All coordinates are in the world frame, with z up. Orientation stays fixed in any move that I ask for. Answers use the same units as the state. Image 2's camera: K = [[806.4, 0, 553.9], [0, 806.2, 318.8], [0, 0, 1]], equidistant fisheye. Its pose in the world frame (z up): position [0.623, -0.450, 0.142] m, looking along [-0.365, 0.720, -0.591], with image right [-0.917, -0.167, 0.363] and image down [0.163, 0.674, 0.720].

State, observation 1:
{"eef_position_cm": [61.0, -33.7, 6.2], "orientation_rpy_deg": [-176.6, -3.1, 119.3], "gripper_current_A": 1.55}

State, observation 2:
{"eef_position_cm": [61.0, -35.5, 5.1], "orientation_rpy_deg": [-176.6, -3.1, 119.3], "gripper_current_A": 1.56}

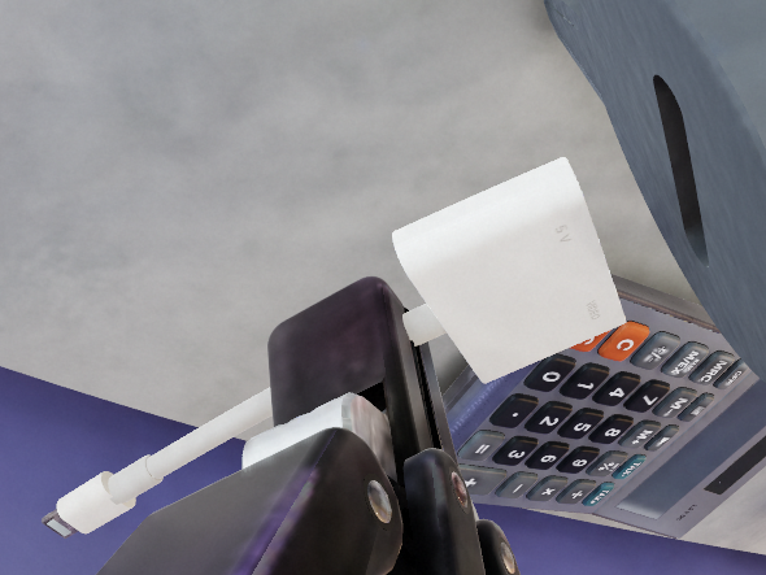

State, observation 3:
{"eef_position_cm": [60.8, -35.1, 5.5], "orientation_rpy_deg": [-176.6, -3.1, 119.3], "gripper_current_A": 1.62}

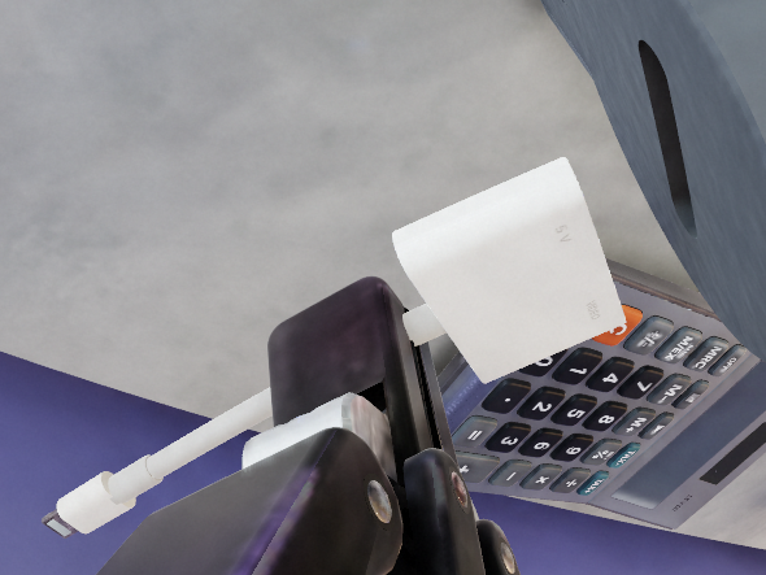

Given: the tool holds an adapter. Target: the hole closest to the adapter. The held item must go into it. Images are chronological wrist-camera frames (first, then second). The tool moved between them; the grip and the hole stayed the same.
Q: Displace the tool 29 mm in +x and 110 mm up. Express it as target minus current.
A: [2.9, 0.0, 11.0]

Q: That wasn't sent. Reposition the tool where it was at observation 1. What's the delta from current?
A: [0.2, 1.4, 0.7]
